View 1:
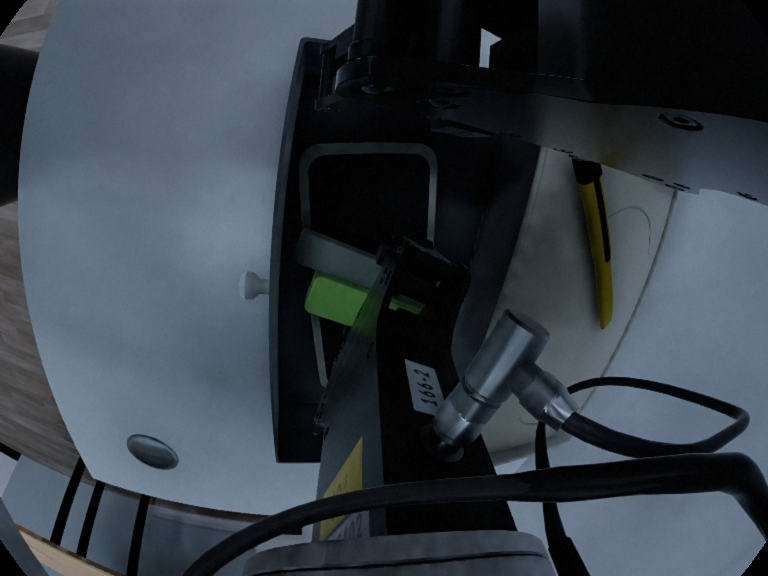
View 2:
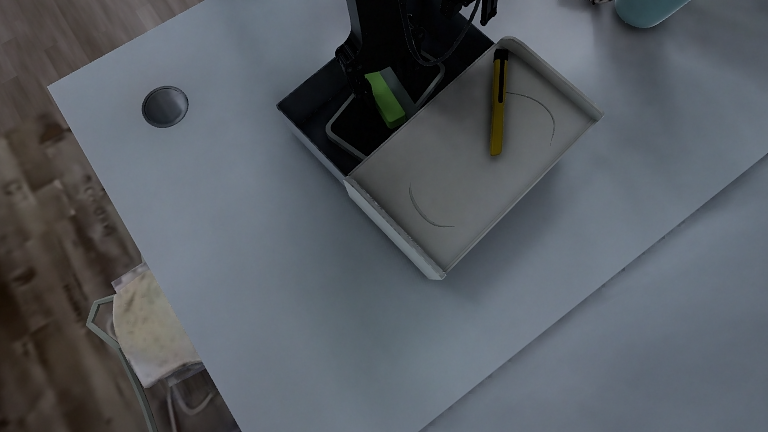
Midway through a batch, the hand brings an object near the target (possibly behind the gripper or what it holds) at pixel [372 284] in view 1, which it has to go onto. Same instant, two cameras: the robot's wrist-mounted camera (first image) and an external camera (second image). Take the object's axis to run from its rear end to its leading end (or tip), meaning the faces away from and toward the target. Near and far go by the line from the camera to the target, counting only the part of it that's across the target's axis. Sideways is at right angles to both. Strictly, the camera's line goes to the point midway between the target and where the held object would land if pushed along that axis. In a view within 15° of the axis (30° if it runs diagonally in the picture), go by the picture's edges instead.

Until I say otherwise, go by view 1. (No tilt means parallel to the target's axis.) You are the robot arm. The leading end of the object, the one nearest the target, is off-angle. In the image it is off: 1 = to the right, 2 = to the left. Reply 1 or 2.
1

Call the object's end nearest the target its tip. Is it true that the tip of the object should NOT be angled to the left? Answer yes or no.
no

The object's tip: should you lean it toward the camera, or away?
toward

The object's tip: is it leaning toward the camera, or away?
away

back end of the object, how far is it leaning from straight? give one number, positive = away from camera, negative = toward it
-3.6°
